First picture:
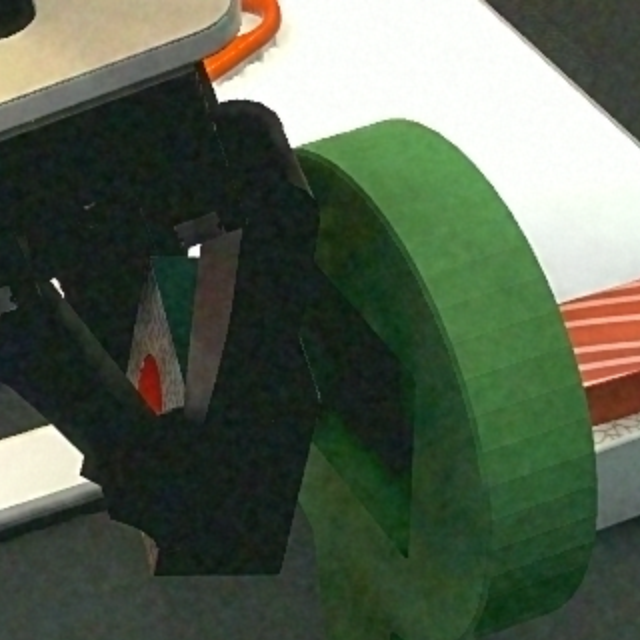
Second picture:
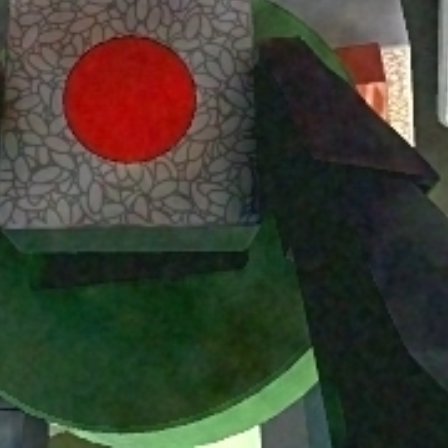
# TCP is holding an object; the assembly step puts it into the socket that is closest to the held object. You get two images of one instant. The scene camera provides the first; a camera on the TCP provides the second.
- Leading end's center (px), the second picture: (133, 138)

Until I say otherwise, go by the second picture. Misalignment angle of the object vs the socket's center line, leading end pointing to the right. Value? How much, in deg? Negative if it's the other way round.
-15

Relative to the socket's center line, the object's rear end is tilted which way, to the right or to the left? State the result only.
Right

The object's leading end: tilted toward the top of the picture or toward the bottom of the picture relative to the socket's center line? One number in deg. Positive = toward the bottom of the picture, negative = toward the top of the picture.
-10

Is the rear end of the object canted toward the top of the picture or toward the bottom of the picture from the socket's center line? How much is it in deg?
Down, 10 degrees
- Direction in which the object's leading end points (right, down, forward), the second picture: [0.01, 0.42, 0.91]
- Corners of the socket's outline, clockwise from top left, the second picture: (39, 94), (232, 63), (249, 267), (27, 291)
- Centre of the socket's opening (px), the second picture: (134, 172)
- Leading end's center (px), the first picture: (277, 415)

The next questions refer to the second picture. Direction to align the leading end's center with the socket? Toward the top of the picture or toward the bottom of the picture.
Down
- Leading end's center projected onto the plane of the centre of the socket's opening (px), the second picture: (152, 166)
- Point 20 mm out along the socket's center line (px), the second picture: (97, 121)
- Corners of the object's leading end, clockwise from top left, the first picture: (274, 253), (323, 400), (280, 579), (237, 428)
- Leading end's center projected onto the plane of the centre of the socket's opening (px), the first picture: (343, 394)
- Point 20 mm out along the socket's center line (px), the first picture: (238, 440)
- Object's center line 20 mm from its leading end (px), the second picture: (129, 98)
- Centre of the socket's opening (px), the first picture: (353, 402)

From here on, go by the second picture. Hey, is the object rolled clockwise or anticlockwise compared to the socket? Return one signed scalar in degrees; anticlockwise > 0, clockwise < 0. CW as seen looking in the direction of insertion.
-2

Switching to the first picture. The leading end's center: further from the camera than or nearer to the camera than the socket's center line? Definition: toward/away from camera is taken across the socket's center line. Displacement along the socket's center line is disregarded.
Further

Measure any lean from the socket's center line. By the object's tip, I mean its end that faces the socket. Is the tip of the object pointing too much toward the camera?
Yes

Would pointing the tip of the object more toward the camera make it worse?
Yes
